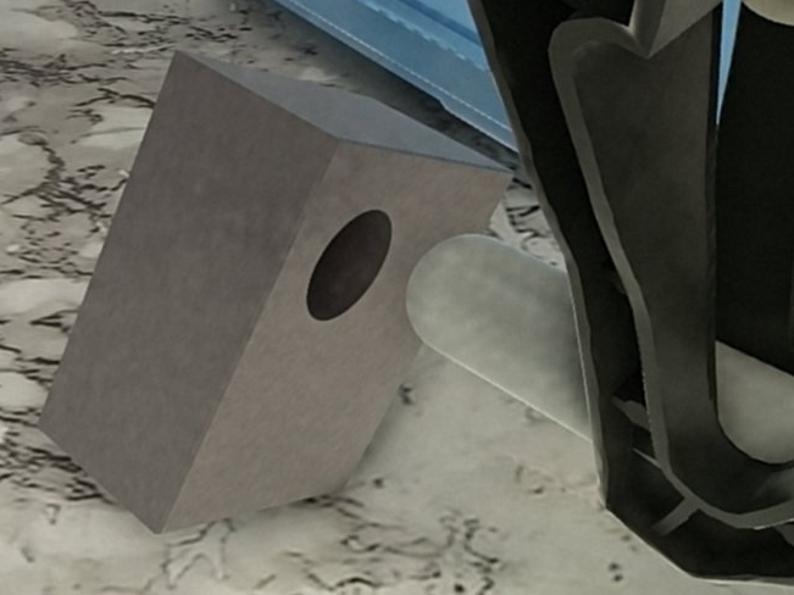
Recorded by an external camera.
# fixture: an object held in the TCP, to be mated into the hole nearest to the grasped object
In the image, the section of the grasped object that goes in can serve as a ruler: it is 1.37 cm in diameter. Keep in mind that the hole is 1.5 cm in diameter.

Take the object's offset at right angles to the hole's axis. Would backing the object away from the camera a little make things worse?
No

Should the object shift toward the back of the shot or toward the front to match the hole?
Toward the back

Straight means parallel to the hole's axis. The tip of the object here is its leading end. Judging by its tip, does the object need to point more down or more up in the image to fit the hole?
up

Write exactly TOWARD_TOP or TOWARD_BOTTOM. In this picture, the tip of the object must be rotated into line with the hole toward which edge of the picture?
TOWARD_TOP

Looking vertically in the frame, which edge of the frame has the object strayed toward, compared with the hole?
The top edge
